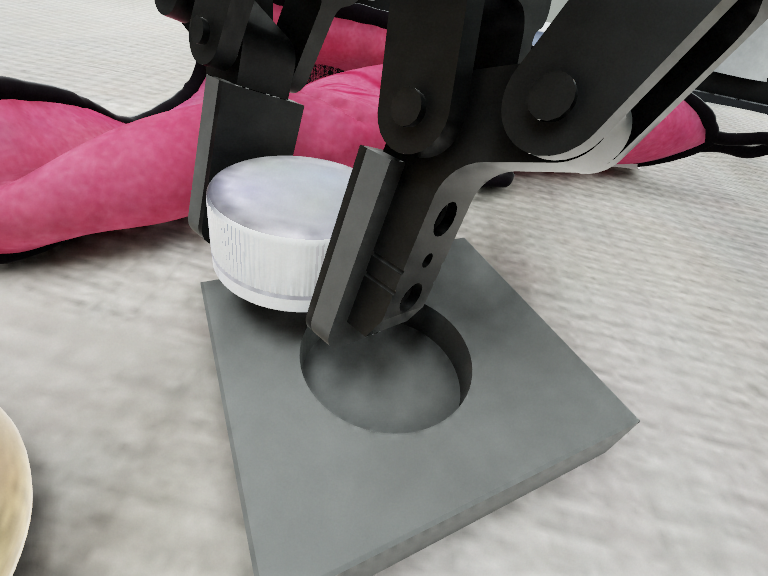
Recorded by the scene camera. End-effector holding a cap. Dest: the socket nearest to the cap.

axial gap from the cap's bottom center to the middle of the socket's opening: 1.20 cm
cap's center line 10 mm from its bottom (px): (303, 221)
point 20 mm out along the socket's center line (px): (401, 290)
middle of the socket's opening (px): (387, 351)
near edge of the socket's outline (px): (389, 433)
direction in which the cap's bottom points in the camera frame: [-0.16, 0.77, 0.62]
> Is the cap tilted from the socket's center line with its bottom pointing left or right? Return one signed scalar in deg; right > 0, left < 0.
-1.5
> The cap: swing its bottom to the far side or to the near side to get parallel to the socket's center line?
far side
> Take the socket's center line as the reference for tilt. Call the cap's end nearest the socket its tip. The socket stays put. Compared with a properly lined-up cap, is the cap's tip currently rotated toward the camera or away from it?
The tip is rotated 3.2° toward the camera.
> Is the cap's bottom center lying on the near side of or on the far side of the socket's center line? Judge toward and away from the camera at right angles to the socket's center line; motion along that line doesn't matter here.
far side
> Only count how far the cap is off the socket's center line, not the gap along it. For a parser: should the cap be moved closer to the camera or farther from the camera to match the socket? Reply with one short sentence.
It should be moved closer to the camera.
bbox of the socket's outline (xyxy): [299, 292, 471, 432]
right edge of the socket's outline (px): (471, 358)
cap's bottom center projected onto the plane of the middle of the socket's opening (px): (301, 292)
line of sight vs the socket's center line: 39.4 deg
